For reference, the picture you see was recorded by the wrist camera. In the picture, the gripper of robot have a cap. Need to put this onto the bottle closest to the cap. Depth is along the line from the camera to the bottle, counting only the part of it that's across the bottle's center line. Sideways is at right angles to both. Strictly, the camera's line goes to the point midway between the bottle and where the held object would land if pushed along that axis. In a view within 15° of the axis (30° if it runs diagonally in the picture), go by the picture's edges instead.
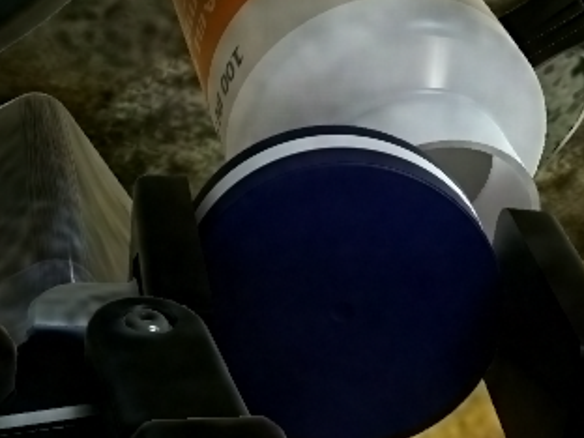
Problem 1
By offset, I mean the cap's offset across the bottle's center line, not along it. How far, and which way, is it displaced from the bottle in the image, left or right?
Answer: 15.0 mm left
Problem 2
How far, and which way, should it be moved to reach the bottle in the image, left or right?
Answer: 15.0 mm right
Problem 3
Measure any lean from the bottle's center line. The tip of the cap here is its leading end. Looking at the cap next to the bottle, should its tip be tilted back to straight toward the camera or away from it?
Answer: Its tip should be tilted back toward the camera.
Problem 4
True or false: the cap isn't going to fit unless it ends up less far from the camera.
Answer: False
